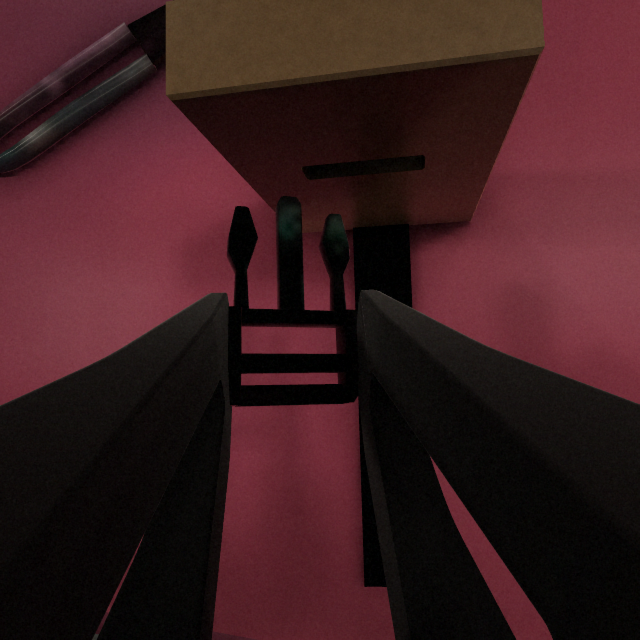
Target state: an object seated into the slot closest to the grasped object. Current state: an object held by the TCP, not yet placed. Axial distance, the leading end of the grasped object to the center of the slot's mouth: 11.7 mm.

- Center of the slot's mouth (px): (363, 168)
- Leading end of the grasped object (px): (288, 199)
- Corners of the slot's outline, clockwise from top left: (299, 166), (425, 154), (424, 169), (307, 180)
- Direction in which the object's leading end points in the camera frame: [-0.04, -0.98, 0.20]
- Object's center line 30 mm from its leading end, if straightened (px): (291, 370)
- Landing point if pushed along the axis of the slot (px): (286, 135)
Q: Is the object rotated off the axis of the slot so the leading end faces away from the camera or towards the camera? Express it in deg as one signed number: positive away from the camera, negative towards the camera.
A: 7
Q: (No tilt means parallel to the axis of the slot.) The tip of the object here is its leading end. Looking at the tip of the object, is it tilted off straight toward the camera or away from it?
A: Away
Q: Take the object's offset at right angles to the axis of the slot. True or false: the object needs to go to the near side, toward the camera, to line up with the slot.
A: False
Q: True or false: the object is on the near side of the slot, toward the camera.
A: True
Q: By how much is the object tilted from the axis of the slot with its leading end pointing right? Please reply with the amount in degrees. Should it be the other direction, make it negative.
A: -1
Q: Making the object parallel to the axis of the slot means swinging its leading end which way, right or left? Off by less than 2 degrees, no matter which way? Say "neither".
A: neither
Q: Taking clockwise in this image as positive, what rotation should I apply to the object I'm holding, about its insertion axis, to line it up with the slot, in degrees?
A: -26°
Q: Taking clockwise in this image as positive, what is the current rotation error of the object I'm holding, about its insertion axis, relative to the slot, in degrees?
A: +26°
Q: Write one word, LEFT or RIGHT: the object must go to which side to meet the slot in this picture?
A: RIGHT
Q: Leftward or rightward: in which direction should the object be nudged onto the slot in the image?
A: Rightward
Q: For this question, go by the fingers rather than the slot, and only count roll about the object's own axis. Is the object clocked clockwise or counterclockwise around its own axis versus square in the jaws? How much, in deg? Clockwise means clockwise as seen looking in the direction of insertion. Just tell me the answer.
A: Clockwise, 12 degrees
